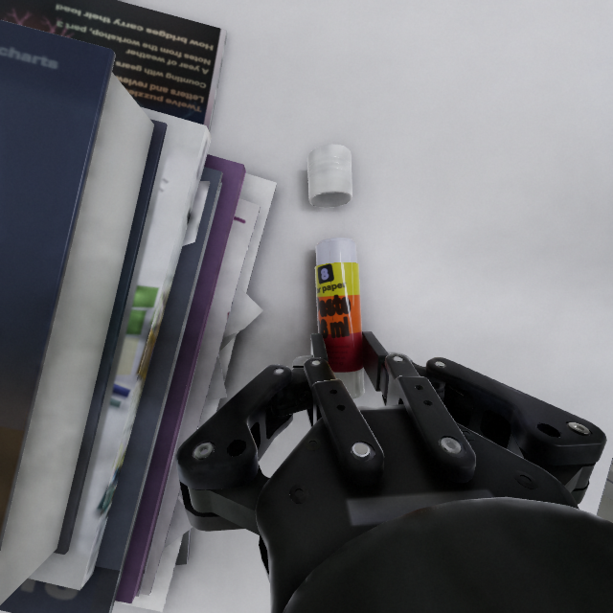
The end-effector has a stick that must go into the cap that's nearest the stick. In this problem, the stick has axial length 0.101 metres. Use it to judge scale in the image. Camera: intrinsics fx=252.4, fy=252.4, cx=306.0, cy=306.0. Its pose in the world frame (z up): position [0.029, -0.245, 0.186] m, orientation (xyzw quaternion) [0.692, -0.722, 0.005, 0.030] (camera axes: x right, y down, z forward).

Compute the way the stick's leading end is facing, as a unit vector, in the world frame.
[1.00, 0.01, -0.01]
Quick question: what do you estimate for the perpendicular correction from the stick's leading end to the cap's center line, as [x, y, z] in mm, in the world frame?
[0.0, 1.8, -2.5]
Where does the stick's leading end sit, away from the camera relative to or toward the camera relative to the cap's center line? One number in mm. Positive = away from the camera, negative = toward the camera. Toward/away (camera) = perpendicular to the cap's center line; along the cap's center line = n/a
-2.1
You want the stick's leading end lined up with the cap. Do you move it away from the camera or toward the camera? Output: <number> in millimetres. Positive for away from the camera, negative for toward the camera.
2.1
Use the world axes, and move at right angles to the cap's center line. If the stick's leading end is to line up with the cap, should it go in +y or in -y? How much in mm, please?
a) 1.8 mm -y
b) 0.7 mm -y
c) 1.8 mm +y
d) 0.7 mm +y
c
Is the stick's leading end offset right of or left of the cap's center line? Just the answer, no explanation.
right
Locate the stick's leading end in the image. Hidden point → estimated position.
(335, 241)
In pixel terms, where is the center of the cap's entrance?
(330, 200)
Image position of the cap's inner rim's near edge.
(330, 192)
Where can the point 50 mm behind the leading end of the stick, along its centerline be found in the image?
(339, 316)
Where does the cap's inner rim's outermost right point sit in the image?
(350, 198)
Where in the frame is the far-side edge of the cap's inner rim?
(330, 207)
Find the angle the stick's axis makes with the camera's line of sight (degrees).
77°
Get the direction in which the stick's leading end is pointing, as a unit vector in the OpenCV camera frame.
[-0.05, -1.00, -0.02]
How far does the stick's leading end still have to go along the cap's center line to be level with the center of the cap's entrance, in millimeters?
28.3 mm
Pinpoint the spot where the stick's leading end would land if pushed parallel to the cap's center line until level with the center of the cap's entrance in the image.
(333, 198)
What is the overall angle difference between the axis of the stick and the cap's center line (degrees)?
1°
